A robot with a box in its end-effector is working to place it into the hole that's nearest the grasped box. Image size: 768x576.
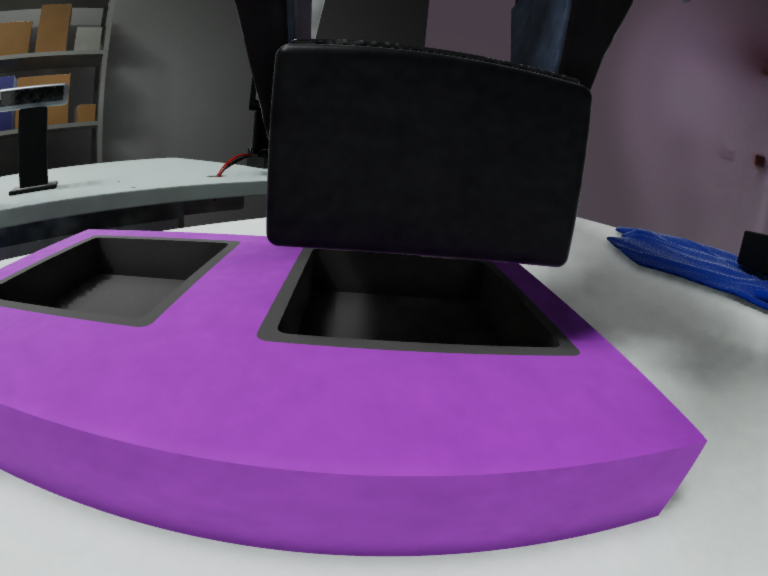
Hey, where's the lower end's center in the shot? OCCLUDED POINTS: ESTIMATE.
(408, 224)
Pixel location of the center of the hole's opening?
(411, 286)
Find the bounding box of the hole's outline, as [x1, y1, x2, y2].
[275, 248, 563, 347]
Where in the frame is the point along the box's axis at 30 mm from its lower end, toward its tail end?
(422, 80)
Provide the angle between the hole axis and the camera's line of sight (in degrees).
70 degrees
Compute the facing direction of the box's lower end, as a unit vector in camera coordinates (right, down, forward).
[-0.09, 0.93, 0.35]
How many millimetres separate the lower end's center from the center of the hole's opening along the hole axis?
14 mm
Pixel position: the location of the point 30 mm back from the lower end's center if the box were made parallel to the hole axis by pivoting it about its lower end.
(424, 80)
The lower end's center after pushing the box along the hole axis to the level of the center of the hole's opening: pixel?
(401, 289)
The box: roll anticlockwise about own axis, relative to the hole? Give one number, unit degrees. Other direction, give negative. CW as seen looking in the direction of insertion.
0
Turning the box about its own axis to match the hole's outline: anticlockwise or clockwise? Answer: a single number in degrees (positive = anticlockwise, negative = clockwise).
0
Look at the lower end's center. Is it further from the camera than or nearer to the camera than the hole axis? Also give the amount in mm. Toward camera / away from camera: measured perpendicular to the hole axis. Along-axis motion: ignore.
Nearer, 3 mm
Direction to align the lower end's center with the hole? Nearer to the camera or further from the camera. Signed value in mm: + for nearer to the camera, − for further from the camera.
-3
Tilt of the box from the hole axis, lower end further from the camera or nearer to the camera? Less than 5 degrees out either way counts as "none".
none
